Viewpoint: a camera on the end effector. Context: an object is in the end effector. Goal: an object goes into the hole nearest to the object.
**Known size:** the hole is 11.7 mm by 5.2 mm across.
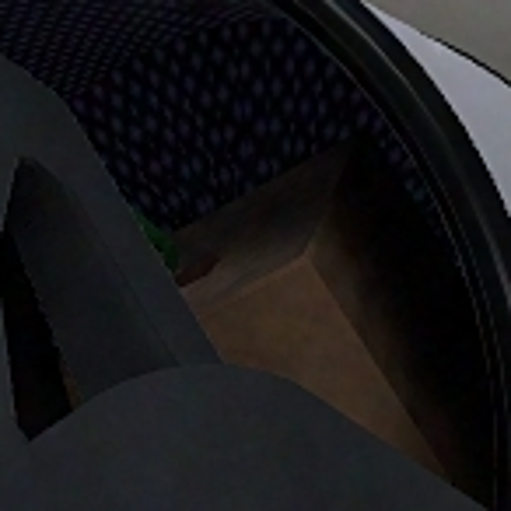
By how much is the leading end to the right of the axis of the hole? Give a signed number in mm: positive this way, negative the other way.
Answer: 0.5
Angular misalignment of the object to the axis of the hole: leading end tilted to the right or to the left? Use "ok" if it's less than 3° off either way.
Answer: Right
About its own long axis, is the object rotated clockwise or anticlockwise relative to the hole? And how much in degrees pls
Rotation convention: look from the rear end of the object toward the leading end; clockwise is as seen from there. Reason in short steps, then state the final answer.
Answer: Across its leading end, its midline runs from (140, 294) to (190, 267)
Matched to the hole, that would run from (139, 299) to (190, 262)
So it's rolled about 11° clockwise
Answer: 11° clockwise
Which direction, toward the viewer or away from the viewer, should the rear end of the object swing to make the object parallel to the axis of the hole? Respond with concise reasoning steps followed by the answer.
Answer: If it were straight, the object would be seen about 78° from end-on
It's seen about 61° from end-on
Its rear end leans 78 - 61 = 17° toward the viewer, so its leading end points away from the viewer
Answer: Away
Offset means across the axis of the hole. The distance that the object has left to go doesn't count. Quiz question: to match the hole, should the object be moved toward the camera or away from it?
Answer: Away from it
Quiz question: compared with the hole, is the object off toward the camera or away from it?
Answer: Toward it
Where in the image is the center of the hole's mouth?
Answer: (163, 289)
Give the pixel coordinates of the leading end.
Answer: (165, 280)
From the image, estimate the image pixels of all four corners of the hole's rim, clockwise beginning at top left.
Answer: (116, 307), (227, 248), (213, 271), (100, 331)
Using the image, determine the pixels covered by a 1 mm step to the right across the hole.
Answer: 11.8
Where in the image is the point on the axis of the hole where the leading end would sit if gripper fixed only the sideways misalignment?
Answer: (155, 276)
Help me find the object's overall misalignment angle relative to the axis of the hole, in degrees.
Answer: 24
